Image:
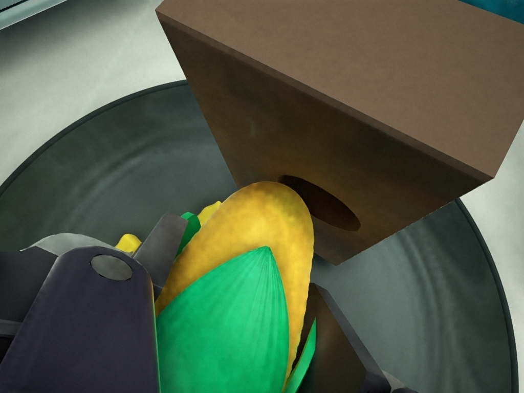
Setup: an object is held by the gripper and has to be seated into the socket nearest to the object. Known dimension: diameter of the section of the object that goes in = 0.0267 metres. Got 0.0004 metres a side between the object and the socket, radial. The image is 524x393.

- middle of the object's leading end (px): [282, 186]
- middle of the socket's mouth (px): [316, 204]
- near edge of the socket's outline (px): [328, 192]
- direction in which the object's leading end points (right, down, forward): [0.38, -0.89, 0.25]
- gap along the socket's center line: 1 mm
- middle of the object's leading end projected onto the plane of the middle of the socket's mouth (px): [285, 182]
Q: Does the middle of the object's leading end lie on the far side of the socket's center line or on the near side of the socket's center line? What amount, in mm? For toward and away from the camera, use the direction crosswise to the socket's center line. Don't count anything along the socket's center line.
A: near side, 1 mm
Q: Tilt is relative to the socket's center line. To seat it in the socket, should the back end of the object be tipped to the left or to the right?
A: left
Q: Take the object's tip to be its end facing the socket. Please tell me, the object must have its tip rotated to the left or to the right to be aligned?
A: To the right.
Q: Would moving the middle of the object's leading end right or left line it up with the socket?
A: right
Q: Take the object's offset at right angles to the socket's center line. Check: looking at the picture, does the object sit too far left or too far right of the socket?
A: Too far left
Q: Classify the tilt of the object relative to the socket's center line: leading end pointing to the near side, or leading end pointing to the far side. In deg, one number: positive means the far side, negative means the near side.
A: 1
